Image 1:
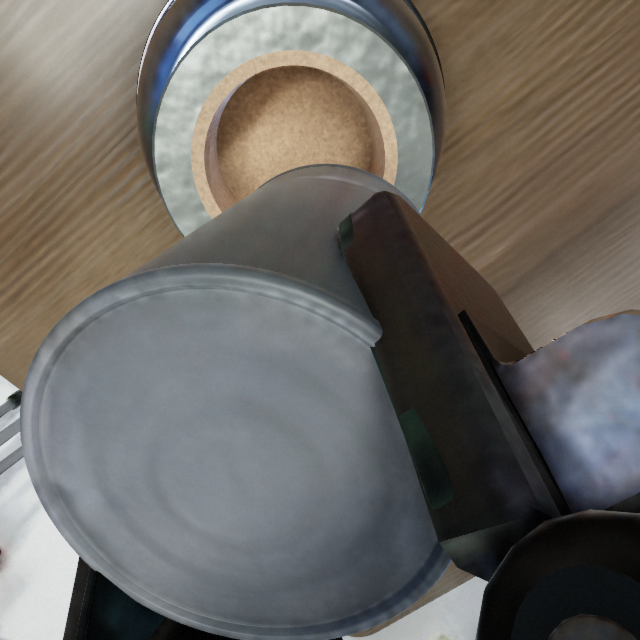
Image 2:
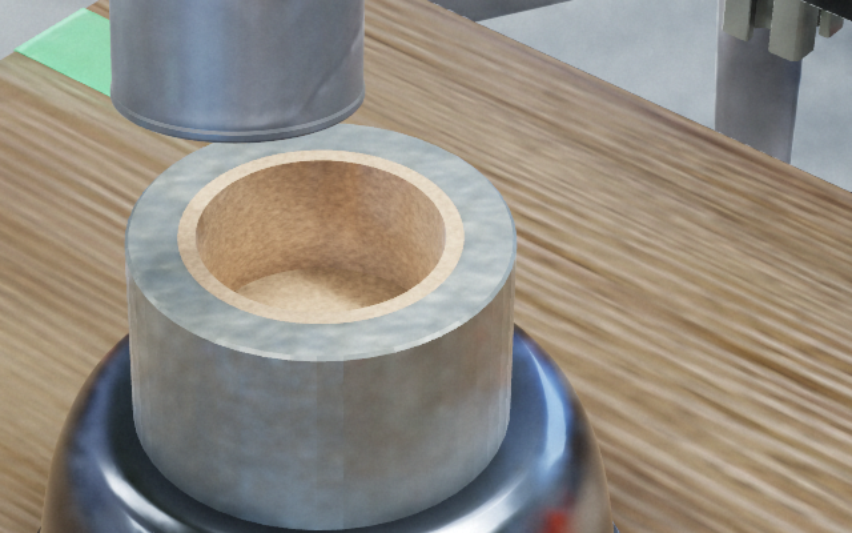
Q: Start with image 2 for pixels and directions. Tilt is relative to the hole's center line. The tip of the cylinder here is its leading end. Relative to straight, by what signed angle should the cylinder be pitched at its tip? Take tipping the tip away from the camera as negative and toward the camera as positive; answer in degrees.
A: -12°

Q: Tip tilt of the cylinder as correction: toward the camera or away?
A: As correction, the tip should be tilted 12° away from the camera.

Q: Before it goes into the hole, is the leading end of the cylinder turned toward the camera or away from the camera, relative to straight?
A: toward

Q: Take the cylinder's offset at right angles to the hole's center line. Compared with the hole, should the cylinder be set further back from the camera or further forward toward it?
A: Further back

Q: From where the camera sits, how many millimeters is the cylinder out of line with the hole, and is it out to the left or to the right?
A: 13.9 mm, to the left

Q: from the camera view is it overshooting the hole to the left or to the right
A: to the left

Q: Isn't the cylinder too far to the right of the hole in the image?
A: No
